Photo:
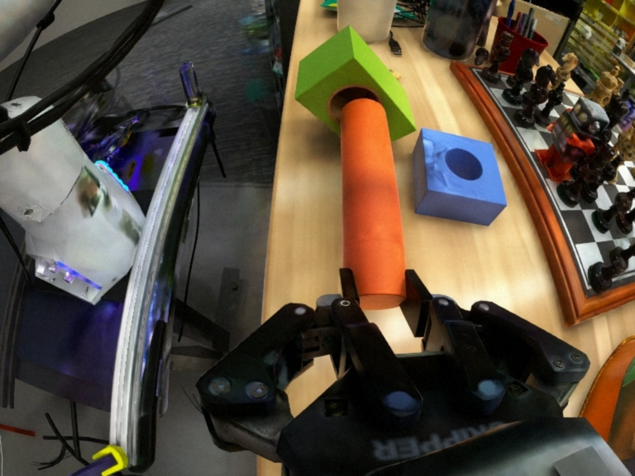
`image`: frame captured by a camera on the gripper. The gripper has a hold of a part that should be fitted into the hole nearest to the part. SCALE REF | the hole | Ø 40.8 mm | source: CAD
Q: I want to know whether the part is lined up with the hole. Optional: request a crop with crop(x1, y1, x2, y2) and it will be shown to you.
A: crop(260, 90, 520, 350)
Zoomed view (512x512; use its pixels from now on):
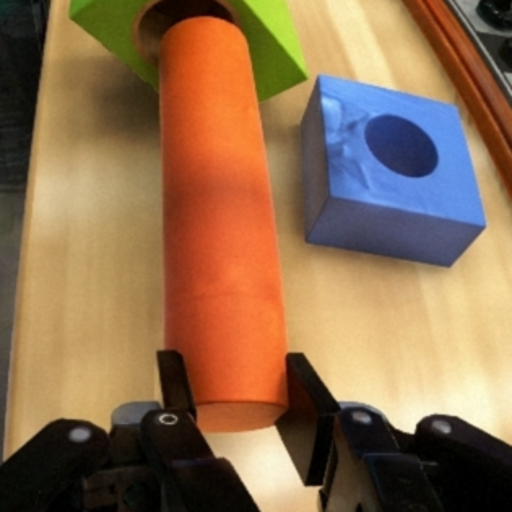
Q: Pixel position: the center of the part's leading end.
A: (203, 50)
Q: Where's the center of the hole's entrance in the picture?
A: (187, 33)
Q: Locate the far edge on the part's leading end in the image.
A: (206, 82)
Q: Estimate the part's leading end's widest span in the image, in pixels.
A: 89
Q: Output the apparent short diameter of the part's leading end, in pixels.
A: 66
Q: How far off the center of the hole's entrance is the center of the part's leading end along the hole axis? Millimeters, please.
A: 5.8 mm
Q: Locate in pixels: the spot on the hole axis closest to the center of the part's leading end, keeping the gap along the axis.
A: (188, 42)
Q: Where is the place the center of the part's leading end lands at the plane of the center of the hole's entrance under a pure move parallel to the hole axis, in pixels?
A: (202, 42)
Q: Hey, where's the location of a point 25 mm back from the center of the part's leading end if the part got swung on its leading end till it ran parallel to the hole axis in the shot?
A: (208, 91)
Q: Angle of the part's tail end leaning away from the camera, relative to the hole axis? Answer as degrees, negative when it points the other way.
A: 1.3
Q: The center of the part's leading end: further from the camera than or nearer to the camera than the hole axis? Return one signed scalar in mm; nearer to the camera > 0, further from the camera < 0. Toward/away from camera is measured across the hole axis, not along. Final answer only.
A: -5.1
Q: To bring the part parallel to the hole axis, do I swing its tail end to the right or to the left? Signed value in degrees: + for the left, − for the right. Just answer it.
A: -0.7
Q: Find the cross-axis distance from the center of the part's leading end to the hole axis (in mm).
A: 7.7
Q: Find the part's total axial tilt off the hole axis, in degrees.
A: 1.5
